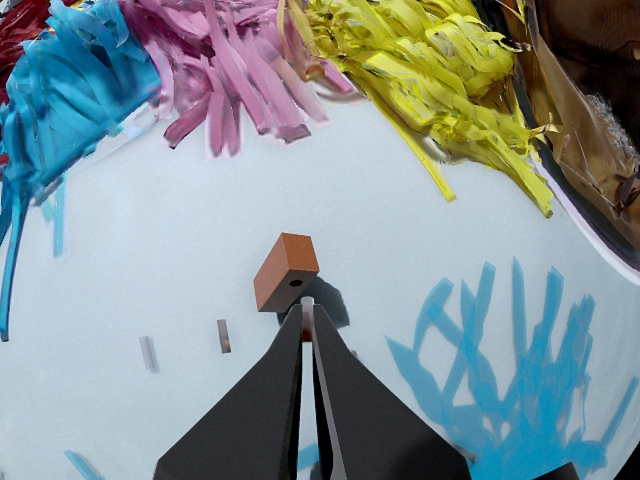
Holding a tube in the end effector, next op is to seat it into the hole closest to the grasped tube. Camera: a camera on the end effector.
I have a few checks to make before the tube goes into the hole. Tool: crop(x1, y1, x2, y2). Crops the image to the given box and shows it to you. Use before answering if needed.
crop(250, 270, 350, 370)
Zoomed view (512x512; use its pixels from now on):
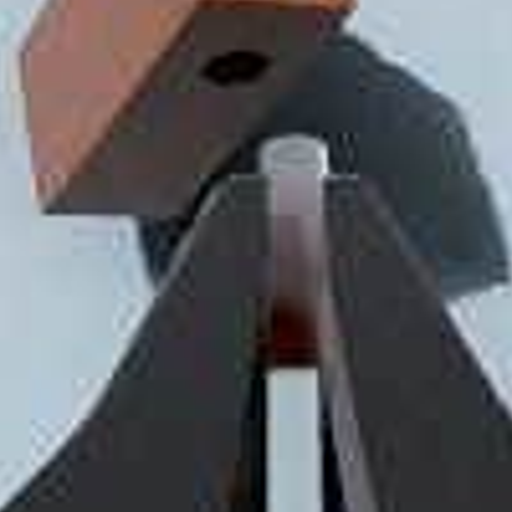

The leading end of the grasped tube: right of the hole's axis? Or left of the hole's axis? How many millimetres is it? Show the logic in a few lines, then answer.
Leading end at (294, 148), hole at (235, 68)
Gap along the axis ≈ 4.9 mm
Pushed straight in, it lands at (280, 91)
Its miss has a component of 38.4 px right
Scale that way ≈ 13.57 px/mm
Offset = 38.4 / 13.57 = 2.8 mm
Answer: 2.8 mm right

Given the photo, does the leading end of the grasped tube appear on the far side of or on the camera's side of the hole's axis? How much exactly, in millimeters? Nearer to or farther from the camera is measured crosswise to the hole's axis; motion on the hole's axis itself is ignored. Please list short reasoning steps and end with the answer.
Leading end at (294, 148), hole at (235, 68)
Gap along the axis ≈ 4.9 mm
Pushed straight in, it lands at (280, 91)
Its miss has a component of 32.8 px away from the camera
Scale that way ≈ 6.28 px/mm
Offset = 32.8 / 6.28 = 5.2 mm
Answer: 5.2 mm to the far side

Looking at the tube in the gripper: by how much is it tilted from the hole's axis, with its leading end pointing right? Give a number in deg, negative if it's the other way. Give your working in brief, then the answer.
Leading end at (294, 148)
10 mm back along its center line: (294, 275)
If it were straight, that would be at (324, 272)
The difference has a component of 29.9 px left
At about 14.13 px/mm, that's 29.9 / 14.13 = 2.1 mm
Its rear end leans asin(2.1 / 10) = 12° that way, so its leading end points right
Answer: 12

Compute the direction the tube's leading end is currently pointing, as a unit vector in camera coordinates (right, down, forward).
[-0.02, -0.81, 0.59]

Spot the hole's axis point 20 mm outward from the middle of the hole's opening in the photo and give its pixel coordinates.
(294, 324)
